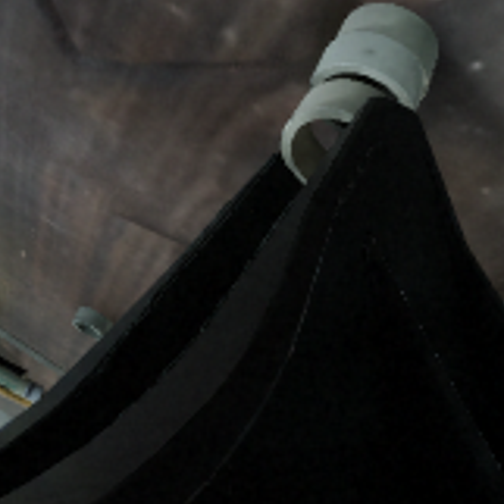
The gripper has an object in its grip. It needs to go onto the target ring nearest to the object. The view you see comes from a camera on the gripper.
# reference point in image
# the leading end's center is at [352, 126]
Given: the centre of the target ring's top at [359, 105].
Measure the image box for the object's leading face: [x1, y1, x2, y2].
[300, 78, 405, 171]
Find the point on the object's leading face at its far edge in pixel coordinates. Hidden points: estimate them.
[335, 164]
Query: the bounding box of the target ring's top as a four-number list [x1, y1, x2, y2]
[307, 64, 413, 142]
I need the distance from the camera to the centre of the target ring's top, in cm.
13.4 cm
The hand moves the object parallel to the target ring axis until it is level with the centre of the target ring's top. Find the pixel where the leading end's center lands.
[358, 112]
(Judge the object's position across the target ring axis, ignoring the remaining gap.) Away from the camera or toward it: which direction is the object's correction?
Toward the camera.
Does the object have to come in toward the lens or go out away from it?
in
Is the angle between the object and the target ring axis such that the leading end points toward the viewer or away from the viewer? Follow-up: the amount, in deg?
Away, 13 degrees
